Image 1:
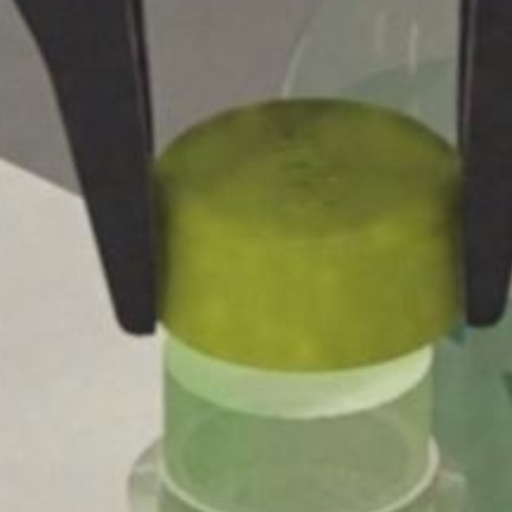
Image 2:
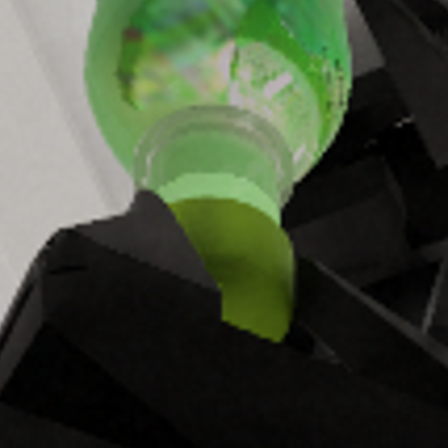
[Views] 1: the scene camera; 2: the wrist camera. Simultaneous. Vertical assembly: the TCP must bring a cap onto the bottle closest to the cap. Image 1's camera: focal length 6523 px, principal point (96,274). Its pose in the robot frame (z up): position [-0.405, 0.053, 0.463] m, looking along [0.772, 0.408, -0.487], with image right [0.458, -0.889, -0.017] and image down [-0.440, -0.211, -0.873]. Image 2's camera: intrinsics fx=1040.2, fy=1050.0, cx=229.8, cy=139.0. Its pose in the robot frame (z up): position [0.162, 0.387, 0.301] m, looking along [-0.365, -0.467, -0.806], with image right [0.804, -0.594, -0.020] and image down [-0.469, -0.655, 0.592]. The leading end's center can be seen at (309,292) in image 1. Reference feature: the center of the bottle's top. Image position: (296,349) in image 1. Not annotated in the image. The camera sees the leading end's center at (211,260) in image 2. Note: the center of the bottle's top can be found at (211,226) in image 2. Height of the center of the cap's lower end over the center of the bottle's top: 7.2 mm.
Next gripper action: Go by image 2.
Move the cap 2.0 mm to the near side. Then guide it straight on.
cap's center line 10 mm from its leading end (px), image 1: (307,200)
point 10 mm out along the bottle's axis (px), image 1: (296,258)
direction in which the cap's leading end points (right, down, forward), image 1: [0.03, 0.87, 0.49]
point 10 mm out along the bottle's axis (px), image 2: (209,262)
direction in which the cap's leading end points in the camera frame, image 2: [0.03, -0.59, 0.81]
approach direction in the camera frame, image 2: [0.02, -0.59, 0.81]
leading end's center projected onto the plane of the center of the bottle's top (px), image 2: (212,234)
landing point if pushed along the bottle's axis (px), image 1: (309,358)
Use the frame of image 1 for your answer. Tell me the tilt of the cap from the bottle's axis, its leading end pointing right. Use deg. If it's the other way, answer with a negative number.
1
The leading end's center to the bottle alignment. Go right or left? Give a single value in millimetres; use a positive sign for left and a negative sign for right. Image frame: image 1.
1.2
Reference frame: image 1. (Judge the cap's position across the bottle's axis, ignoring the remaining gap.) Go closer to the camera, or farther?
Farther.
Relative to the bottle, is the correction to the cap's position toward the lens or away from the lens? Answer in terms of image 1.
Away from the lens
